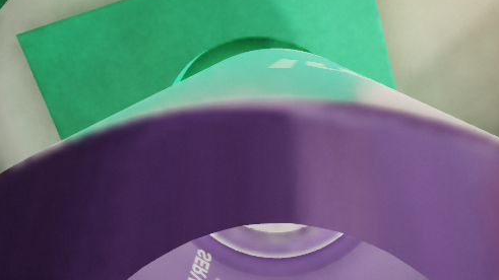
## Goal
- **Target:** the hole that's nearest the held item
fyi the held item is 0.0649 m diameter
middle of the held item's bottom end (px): [275, 159]
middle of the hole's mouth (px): [256, 134]
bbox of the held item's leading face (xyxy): [187, 70, 365, 241]
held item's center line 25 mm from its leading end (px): [275, 187]
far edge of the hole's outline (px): [254, 221]
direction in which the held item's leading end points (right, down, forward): [0.03, -0.21, 0.98]
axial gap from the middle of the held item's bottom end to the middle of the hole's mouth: 29 mm
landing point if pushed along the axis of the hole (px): [274, 133]
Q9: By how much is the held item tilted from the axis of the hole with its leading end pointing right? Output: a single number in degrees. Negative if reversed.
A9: +1
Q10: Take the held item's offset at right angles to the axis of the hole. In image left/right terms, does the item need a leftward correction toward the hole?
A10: Yes
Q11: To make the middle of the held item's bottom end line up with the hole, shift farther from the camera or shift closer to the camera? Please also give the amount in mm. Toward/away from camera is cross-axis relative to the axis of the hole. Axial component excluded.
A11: 1 mm farther
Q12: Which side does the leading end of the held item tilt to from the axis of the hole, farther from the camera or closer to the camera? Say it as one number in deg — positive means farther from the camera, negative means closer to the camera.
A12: +3
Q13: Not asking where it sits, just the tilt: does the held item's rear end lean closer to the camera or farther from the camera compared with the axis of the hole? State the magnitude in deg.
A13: 3° closer
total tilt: 3°
